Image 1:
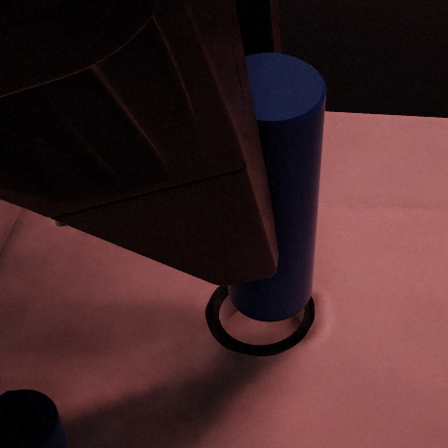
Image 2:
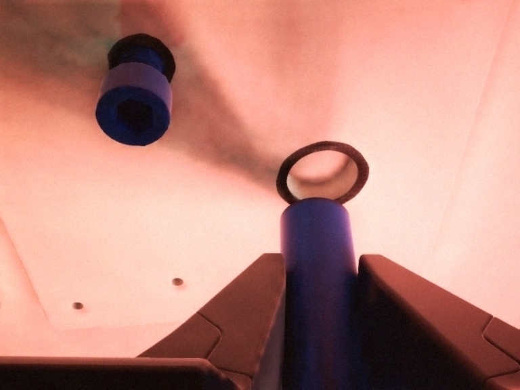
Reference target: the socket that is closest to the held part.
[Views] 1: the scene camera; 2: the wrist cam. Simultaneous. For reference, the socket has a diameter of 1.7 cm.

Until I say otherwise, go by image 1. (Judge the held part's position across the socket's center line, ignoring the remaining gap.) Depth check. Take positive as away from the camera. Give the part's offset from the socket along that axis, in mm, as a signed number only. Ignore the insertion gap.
-3.8

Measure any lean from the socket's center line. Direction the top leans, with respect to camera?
Toward the camera.

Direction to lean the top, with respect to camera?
Away from the camera.

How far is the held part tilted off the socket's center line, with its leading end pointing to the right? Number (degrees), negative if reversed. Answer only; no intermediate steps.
-1

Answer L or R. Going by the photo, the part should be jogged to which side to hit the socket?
L
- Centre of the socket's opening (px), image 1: (261, 310)
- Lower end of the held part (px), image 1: (270, 287)
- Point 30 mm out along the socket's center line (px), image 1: (256, 201)
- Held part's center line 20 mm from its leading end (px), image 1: (270, 219)
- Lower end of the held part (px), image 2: (314, 220)
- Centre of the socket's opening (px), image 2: (322, 178)
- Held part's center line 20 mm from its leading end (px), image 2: (320, 294)
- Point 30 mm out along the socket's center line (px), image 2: (347, 278)
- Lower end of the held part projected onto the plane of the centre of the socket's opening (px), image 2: (307, 186)
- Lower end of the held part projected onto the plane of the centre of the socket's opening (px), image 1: (271, 324)

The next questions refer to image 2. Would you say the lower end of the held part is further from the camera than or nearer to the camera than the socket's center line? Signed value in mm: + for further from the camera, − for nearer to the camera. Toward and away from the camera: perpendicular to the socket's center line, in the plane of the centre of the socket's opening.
1.5

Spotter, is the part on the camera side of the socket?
No

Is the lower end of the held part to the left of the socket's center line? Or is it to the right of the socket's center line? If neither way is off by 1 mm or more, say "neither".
Left

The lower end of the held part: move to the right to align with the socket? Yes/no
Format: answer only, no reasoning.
Yes
